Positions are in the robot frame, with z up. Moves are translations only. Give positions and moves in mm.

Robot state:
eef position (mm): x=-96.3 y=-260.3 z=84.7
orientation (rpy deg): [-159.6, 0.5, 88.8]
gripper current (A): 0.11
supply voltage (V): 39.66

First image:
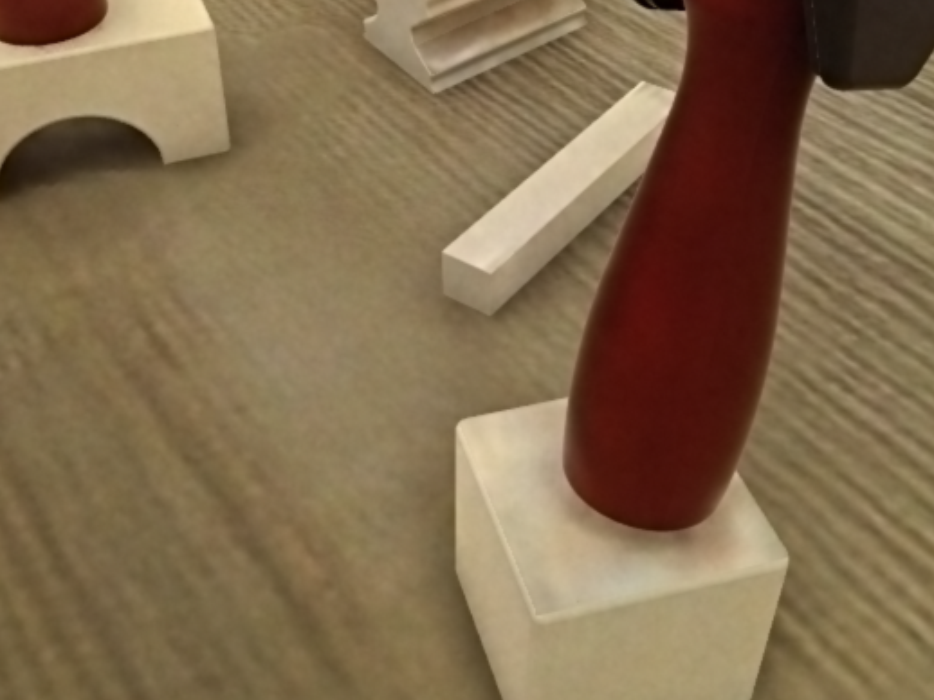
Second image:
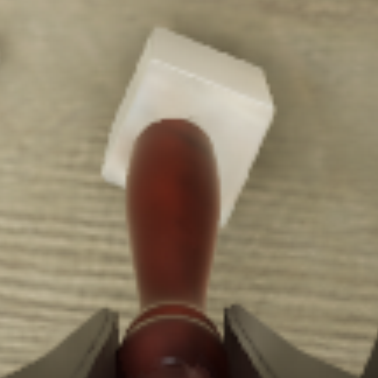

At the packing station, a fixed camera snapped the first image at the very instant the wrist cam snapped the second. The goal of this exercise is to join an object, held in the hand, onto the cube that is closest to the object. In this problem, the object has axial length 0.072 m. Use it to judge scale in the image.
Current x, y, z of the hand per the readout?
x=-96.3 y=-260.3 z=84.7
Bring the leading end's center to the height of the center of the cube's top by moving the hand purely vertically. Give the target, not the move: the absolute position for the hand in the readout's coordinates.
x=-96.3 y=-260.3 z=81.5
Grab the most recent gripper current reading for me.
0.11 A
